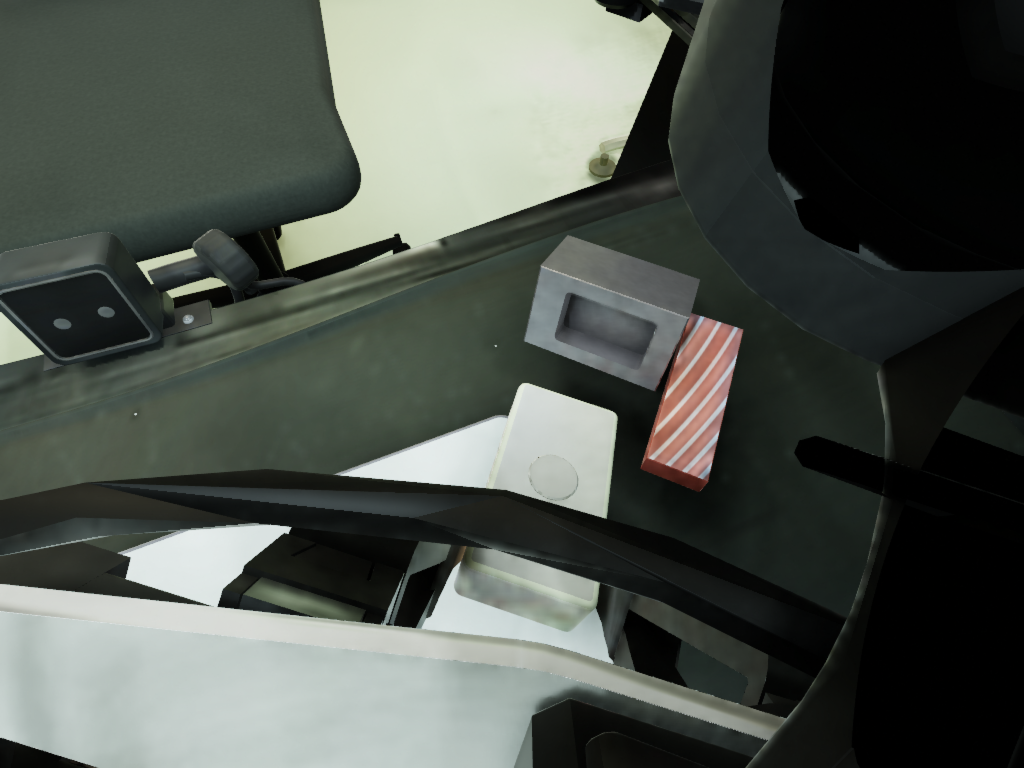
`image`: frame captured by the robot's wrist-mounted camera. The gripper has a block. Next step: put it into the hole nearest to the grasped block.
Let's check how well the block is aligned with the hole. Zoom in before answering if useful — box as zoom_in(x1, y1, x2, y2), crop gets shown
zoom_in(320, 200, 820, 700)
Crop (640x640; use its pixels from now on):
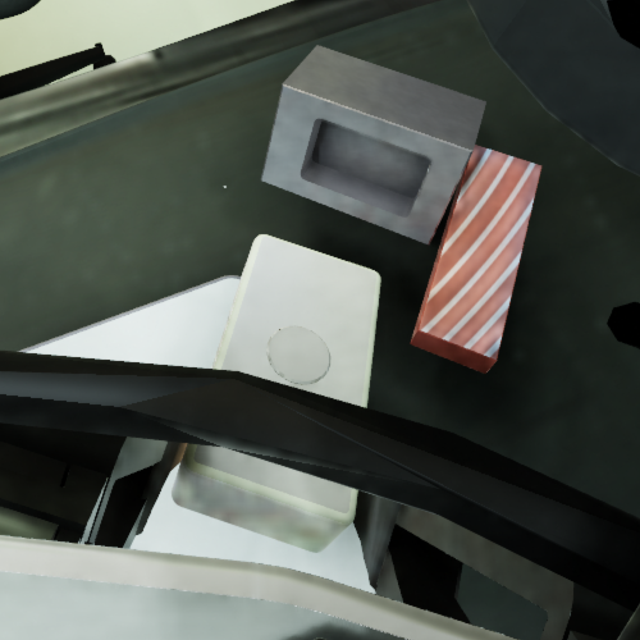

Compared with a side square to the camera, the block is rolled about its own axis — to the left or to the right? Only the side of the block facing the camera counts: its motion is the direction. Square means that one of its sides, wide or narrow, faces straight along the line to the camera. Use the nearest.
right

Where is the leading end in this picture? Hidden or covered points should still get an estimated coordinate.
[310, 273]

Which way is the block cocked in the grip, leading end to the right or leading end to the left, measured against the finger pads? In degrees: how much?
1° right

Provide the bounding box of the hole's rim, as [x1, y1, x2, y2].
[298, 116, 433, 219]

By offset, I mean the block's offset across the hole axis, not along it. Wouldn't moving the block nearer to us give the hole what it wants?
Yes

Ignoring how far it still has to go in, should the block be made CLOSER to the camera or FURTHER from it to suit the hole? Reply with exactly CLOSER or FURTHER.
CLOSER

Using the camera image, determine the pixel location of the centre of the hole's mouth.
[362, 168]

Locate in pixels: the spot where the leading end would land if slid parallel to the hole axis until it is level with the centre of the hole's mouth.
[344, 207]

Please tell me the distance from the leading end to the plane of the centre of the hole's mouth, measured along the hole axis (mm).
37.4

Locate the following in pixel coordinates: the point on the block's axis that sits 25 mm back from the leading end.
[293, 343]

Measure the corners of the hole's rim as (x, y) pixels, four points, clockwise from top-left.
[315, 116], [433, 158], [407, 219], [298, 177]

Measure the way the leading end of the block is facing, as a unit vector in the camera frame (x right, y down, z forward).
[0.24, -0.69, 0.68]

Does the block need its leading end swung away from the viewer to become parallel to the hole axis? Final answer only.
yes

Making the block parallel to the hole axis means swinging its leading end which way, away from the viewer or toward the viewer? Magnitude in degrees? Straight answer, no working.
6° away

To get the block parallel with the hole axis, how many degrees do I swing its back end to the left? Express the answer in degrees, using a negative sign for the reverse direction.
10

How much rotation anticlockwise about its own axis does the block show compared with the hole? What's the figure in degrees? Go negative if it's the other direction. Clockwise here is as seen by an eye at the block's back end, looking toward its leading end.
-5

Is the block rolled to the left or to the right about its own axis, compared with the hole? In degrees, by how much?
5° right
